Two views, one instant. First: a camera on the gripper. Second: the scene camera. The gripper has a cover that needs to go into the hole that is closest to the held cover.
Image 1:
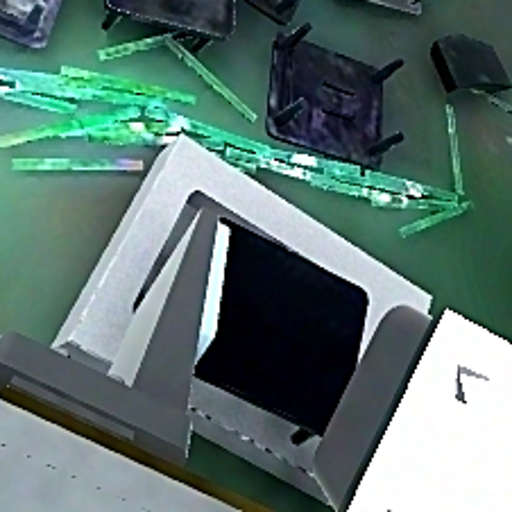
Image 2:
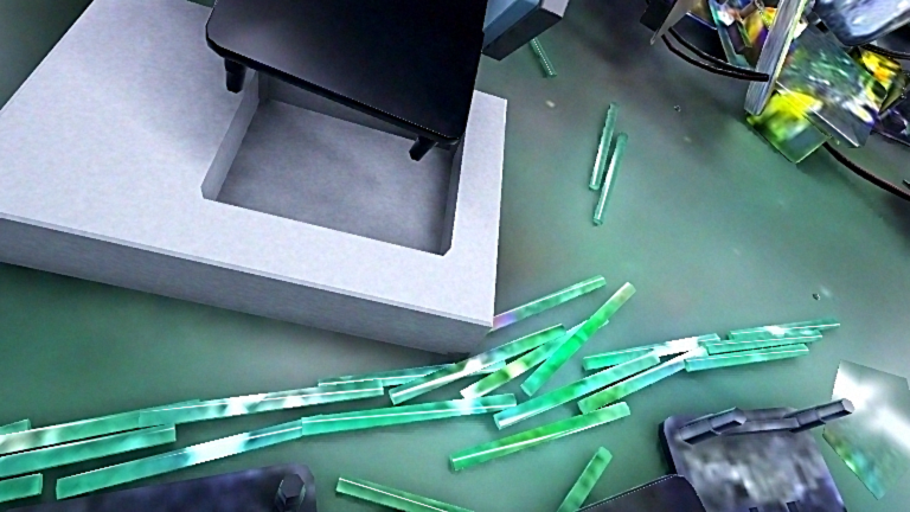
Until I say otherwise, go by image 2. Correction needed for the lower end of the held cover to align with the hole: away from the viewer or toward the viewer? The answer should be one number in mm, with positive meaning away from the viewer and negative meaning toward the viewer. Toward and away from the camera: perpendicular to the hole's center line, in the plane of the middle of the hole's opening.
-16
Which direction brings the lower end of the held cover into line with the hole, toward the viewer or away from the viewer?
Toward
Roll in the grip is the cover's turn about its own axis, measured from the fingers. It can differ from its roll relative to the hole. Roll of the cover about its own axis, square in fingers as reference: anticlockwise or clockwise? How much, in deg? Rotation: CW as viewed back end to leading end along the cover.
Clockwise, 1°
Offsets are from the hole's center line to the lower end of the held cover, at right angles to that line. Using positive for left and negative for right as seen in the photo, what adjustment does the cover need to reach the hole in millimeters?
-3 mm
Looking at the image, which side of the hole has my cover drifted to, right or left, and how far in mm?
Left, 3 mm
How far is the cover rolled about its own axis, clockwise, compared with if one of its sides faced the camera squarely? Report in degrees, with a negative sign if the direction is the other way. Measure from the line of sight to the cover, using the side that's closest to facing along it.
-2
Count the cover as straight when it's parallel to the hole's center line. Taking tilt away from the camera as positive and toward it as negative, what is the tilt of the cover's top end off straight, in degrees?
-14°
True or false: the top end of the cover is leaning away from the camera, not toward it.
False
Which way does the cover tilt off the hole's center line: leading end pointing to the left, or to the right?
Left
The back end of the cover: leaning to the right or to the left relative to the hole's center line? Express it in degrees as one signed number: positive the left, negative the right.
-7
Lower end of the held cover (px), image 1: [244, 351]
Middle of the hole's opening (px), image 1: [237, 291]
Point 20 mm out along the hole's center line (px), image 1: [275, 274]
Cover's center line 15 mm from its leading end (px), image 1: [270, 324]
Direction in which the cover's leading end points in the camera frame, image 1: [-0.44, 0.62, 0.65]
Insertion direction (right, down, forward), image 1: [-0.50, 0.39, 0.77]
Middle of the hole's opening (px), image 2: [350, 153]
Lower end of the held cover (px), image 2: [348, 64]
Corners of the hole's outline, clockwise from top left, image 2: [261, 59], [467, 120], [450, 258], [195, 196]
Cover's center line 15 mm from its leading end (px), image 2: [366, 15]
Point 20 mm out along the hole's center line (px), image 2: [364, 75]
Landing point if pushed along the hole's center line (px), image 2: [343, 95]
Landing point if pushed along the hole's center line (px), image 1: [229, 356]
